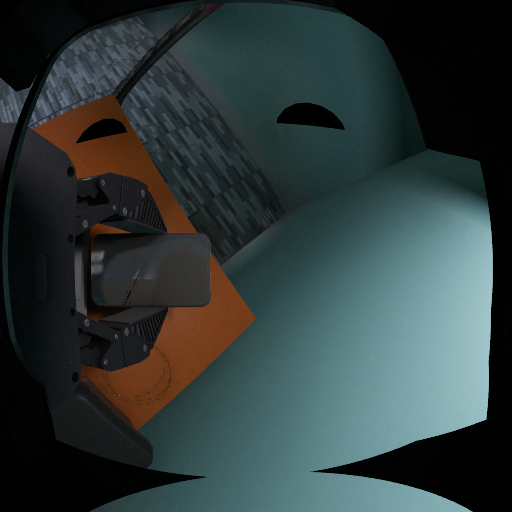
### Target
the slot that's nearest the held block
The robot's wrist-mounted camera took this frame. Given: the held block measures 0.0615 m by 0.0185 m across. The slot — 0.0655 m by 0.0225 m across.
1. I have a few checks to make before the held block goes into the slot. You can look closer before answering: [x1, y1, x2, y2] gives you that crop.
[0, 140, 250, 390]
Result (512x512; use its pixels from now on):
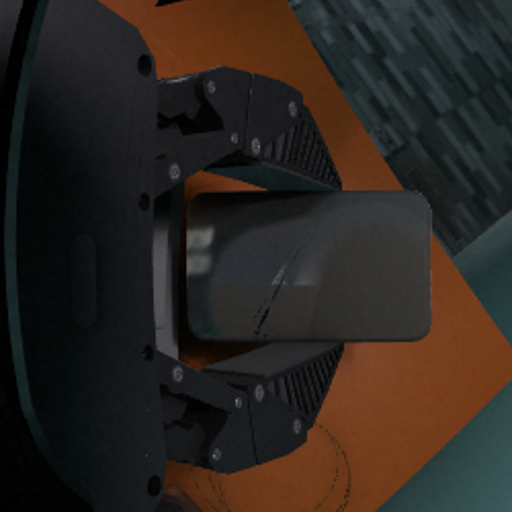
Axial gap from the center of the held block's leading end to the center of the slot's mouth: 21.1 mm
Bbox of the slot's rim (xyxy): [142, 176, 172, 329]
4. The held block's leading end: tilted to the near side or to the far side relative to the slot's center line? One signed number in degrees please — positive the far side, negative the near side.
0
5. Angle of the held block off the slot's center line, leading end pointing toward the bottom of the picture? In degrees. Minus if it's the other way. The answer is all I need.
0
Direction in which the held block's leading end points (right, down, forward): [-0.97, 0.00, -0.26]
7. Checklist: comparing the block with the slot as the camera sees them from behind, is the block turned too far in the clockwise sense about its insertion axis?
No
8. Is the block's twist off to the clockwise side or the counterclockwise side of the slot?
counterclockwise
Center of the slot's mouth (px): (155, 254)
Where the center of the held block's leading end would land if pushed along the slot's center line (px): (152, 265)
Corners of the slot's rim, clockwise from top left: (151, 176), (172, 189), (164, 329), (142, 329)
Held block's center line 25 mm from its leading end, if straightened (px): (244, 266)
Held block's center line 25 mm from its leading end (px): (244, 266)
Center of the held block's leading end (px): (192, 266)
